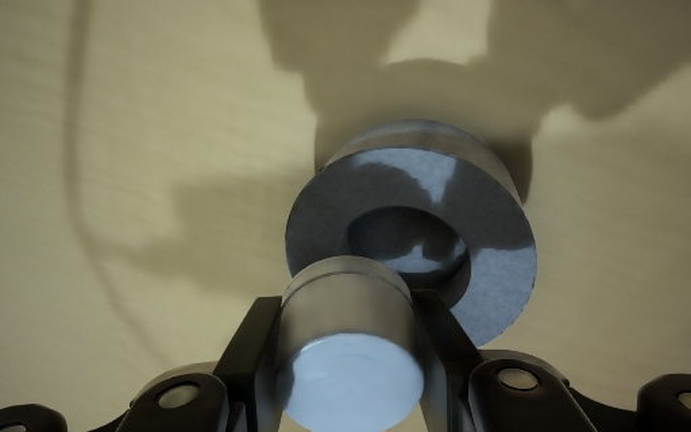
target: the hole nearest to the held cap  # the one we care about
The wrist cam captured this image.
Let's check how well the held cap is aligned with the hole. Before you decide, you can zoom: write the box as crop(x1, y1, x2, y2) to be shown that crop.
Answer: crop(210, 122, 520, 432)
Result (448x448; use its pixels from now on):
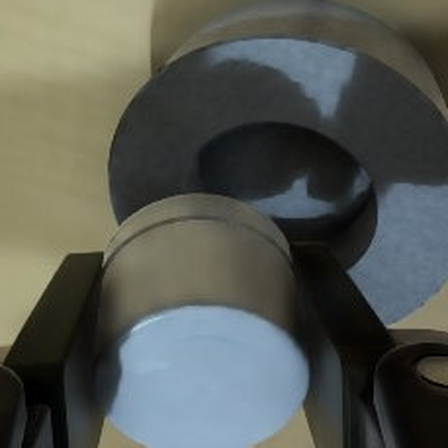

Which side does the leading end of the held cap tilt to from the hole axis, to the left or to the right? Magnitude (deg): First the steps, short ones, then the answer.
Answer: Leading end at (197, 273)
20 mm back along its center line: (200, 368)
If it were straight, that would be at (161, 366)
The difference has a component of 38.0 px to the right
At about 7.23 px/mm, that's 38.0 / 7.23 = 5.3 mm
Its rear end leans asin(5.3 / 20) = 15° that way, so its leading end points to the left
So: 15 degrees left

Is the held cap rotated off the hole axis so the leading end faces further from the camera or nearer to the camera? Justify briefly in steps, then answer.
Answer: If it were straight, the held cap would be seen about 43° from end-on
It's seen about 40° from end-on
Its rear end leans 43 - 40 = 3° nearer to the camera, so its leading end points further from the camera
So: further

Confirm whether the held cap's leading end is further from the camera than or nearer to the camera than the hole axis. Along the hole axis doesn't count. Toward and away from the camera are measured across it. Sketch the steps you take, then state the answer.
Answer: Leading end at (197, 273), hole at (274, 210)
Gap along the axis ≈ 13.2 mm
Pushed straight in, it lands at (214, 229)
Its miss has a component of 36.0 px further from the camera
Scale that way ≈ 4.32 px/mm
Offset = 36.0 / 4.32 = 8.3 mm
So: further
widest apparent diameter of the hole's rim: 200 px
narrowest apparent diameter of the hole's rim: 163 px
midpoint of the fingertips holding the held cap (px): (198, 301)
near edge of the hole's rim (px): (303, 126)
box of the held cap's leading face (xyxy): [101, 192, 292, 343]
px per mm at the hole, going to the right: 5.5
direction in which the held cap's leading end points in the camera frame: [-0.02, -0.43, 0.90]
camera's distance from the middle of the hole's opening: 10.1 cm
